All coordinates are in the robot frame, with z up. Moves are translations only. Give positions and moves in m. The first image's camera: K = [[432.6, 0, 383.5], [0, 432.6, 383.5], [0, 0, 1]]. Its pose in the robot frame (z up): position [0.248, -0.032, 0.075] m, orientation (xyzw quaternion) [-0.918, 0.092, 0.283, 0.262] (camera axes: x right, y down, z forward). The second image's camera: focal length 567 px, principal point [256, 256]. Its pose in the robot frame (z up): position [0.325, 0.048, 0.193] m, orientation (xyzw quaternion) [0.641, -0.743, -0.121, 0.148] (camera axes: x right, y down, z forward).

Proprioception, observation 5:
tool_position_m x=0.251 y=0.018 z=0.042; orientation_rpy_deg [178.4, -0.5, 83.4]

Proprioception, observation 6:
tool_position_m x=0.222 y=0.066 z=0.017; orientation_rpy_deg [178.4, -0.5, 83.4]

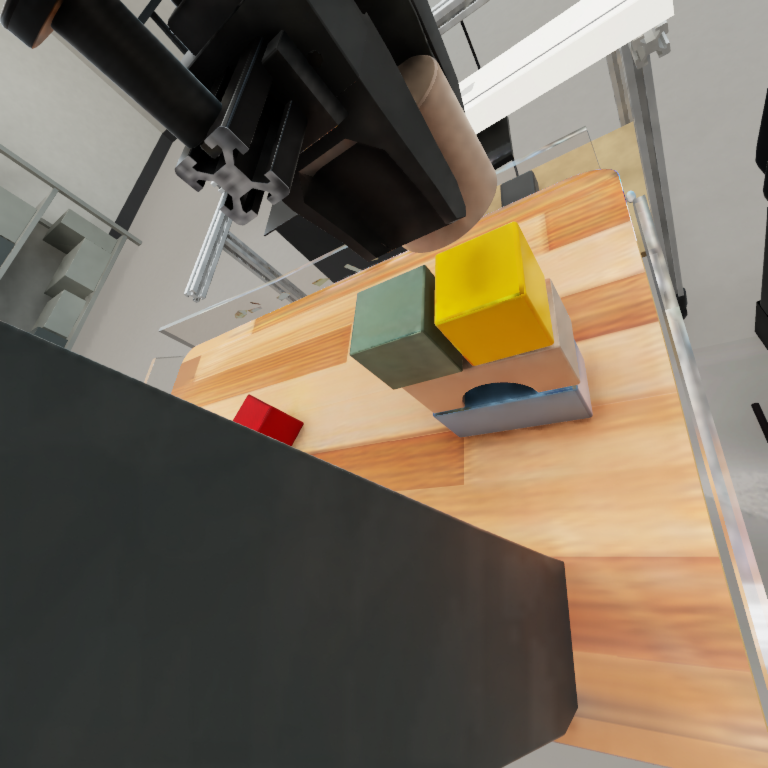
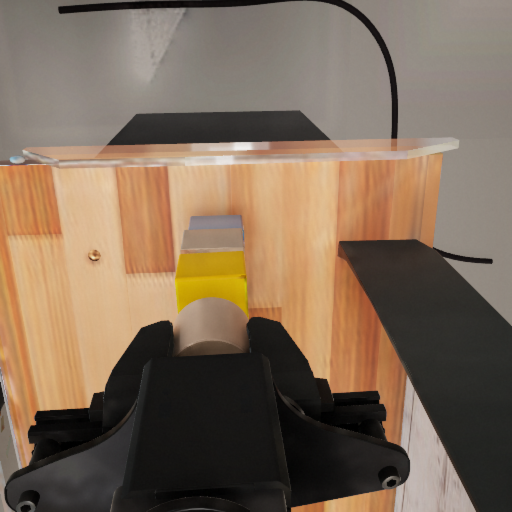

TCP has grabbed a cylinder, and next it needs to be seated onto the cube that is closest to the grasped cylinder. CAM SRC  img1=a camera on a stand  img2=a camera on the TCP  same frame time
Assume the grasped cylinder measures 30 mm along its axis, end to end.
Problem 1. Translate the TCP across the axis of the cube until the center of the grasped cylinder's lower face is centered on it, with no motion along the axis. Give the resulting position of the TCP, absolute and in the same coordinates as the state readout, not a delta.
x=0.219 y=0.066 z=0.017
